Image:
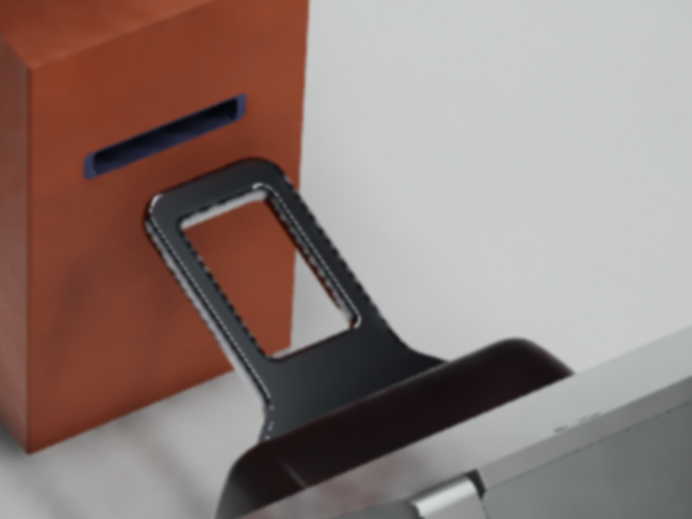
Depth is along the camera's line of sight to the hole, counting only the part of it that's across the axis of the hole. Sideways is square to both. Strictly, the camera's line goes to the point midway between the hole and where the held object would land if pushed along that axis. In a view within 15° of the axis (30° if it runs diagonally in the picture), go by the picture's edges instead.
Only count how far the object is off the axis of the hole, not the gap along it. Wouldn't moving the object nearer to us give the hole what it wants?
Yes
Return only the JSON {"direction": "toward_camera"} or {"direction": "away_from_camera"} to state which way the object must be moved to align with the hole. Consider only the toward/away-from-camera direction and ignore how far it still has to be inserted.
{"direction": "toward_camera"}
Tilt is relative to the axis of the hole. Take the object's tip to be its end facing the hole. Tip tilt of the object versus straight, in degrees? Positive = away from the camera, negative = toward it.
-11°
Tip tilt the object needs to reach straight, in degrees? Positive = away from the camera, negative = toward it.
+11°
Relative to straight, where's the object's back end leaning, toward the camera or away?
It's leaning away from the camera.
